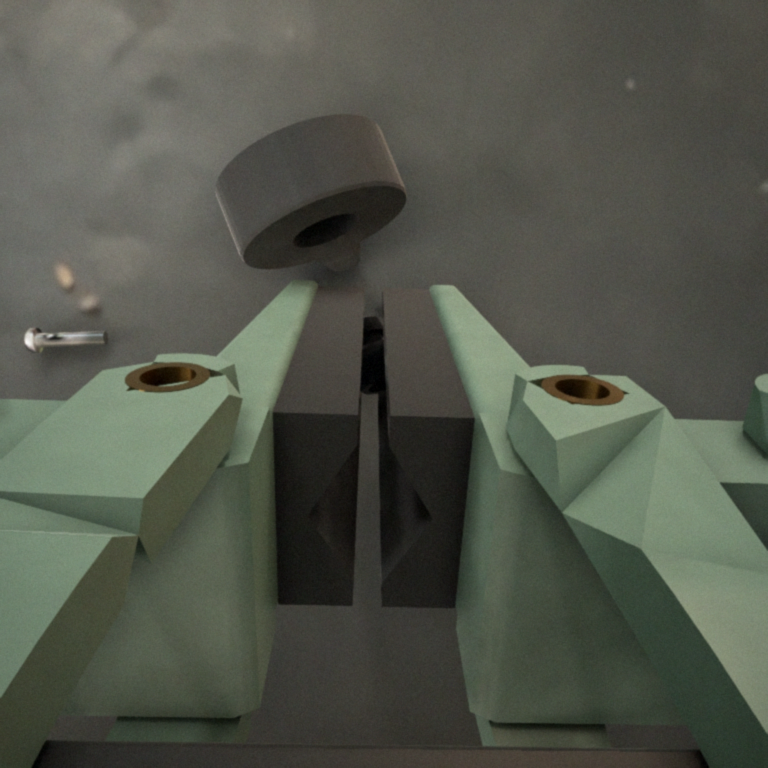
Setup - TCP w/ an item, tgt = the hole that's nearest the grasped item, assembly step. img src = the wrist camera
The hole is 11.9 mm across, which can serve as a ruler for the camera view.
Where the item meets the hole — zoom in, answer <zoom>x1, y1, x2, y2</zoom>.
<zoom>170, 210, 420, 460</zoom>
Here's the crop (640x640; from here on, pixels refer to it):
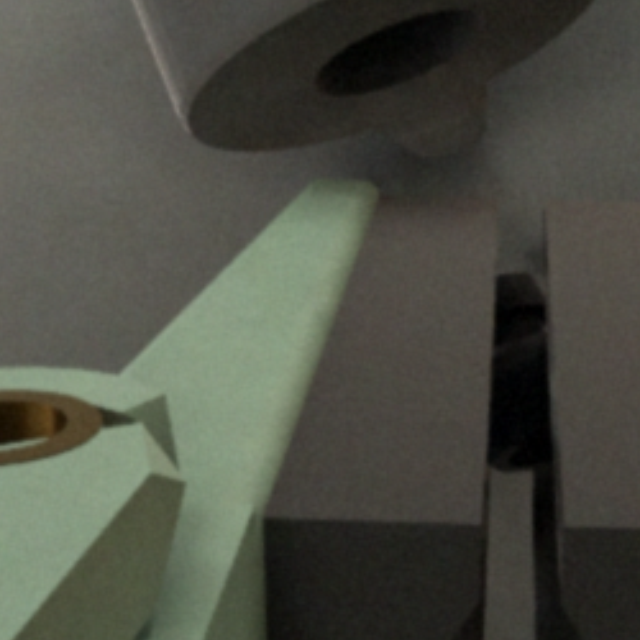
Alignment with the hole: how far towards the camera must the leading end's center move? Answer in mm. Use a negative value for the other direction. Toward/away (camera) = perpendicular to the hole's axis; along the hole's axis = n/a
-1.6
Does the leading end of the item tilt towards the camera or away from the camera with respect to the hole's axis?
away
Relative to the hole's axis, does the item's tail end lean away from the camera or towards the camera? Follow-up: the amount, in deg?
towards, 13°
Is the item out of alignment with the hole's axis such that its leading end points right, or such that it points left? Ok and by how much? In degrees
right, 3°
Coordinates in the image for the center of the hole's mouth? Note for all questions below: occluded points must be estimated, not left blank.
(399, 54)
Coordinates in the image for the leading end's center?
(495, 285)
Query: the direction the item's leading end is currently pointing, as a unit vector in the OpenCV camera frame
[-0.31, -0.91, 0.28]
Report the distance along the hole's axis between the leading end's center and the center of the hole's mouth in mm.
16.7 mm
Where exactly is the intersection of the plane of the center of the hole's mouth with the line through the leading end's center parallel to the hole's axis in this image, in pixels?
(399, 46)
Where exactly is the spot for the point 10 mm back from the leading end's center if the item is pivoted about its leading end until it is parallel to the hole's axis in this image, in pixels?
(554, 430)
